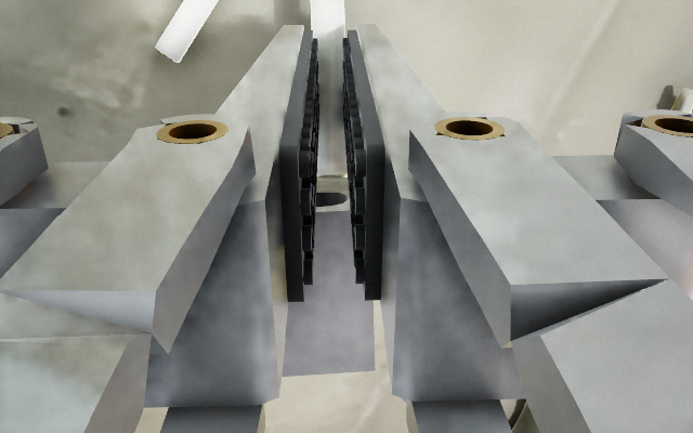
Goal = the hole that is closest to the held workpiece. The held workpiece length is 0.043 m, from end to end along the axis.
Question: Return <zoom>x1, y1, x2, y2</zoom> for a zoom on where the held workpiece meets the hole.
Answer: <zoom>250, 70, 440, 260</zoom>
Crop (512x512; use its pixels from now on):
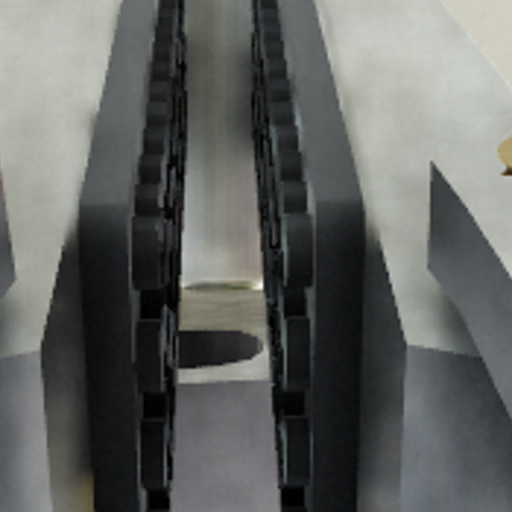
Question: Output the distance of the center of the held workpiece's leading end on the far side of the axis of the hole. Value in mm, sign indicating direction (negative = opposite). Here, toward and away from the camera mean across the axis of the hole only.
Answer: +7
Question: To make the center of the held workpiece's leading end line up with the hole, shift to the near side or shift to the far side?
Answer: near side
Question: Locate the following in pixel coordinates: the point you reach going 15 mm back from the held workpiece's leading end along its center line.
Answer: (218, 111)
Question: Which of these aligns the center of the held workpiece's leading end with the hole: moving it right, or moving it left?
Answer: left
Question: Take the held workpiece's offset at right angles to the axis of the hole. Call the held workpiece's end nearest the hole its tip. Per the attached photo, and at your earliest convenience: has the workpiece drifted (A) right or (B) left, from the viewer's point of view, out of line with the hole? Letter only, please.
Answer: A
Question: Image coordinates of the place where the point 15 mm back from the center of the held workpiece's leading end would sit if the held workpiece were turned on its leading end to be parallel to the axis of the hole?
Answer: (215, 107)
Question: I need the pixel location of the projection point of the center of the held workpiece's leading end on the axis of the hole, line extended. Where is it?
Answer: (177, 310)
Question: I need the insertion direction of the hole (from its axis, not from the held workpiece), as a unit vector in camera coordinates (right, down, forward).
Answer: [0.04, 0.95, 0.30]
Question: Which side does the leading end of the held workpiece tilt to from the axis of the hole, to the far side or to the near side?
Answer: near side
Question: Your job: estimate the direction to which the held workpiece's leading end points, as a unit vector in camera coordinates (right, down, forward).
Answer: [0.03, 1.00, -0.07]
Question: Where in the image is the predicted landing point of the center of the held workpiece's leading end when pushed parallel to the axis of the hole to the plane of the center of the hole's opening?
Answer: (225, 324)
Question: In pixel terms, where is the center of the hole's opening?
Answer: (180, 349)
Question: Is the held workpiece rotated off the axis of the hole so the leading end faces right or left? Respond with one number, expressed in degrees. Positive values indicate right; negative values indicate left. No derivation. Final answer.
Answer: -1
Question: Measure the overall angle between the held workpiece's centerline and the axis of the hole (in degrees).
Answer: 21
